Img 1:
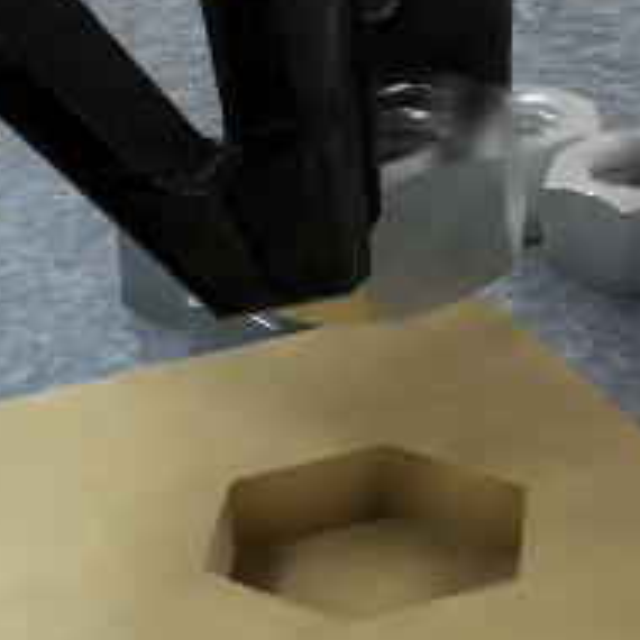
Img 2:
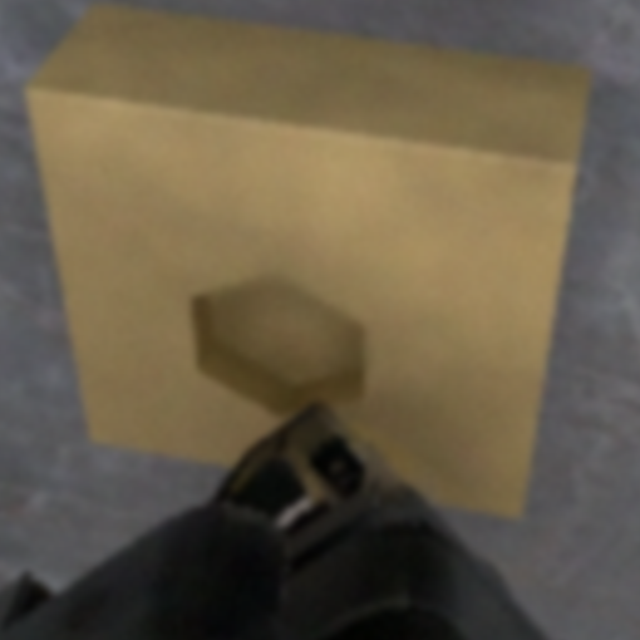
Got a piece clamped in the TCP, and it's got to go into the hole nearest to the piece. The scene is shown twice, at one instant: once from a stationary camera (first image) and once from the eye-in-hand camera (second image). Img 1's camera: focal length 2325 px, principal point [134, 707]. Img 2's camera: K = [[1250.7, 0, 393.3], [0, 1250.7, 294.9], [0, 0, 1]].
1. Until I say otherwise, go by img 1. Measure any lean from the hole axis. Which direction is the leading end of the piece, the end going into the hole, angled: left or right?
right
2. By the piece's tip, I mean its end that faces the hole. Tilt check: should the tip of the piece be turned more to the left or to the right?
left
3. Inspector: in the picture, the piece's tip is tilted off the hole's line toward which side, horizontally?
Right
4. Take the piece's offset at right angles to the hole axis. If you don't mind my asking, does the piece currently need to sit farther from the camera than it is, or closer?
closer
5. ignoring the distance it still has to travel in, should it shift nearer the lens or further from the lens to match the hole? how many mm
nearer the lens, 18.1 mm
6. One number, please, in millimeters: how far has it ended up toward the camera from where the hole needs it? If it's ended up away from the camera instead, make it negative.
-18.1 mm
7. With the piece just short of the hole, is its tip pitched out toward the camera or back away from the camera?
Back away from the camera
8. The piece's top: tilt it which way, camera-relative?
Away from the camera.
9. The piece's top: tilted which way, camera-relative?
Toward the camera.
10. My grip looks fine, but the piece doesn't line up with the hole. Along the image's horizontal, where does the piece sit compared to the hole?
To the right of it.
